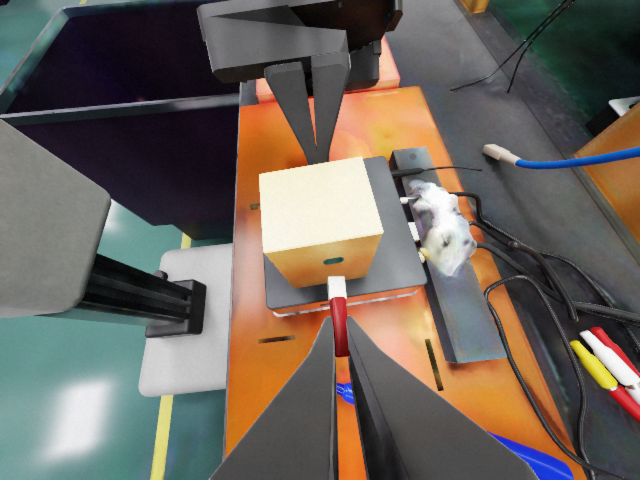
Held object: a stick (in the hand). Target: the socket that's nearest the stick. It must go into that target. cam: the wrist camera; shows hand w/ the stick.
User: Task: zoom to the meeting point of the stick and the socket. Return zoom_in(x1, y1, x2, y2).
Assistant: zoom_in(260, 240, 380, 360)
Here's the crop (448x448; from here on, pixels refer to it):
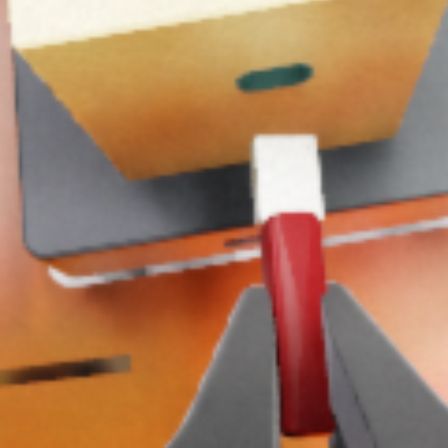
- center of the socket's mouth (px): (274,78)
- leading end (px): (282,139)
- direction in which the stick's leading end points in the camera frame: [-0.05, -0.92, 0.39]
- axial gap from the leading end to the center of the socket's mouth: 6.9 mm
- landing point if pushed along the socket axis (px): (273,87)
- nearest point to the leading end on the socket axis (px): (284,131)
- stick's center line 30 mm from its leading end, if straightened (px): (328,394)

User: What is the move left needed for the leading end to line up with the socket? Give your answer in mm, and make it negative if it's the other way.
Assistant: -0.4

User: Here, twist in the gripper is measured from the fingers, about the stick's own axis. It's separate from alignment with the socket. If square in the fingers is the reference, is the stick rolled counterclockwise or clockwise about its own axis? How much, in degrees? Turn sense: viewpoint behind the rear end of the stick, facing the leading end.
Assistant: Hard to tell from this view: somewhere between 20° clockwise and 8° counterclockwise. I'd look again from closer, or from another side.

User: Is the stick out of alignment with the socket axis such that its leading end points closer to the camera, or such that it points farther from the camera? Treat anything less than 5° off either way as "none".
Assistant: none

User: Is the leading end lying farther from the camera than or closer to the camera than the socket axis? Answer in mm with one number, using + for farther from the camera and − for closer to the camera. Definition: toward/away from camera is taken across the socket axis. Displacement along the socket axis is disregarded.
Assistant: 3.8

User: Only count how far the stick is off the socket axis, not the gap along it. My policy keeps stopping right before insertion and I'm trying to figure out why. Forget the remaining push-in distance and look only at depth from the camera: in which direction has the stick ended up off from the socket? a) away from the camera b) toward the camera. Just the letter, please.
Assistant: a

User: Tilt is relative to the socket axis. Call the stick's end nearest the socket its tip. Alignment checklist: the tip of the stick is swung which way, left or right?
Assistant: right

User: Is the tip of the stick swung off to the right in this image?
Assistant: Yes.
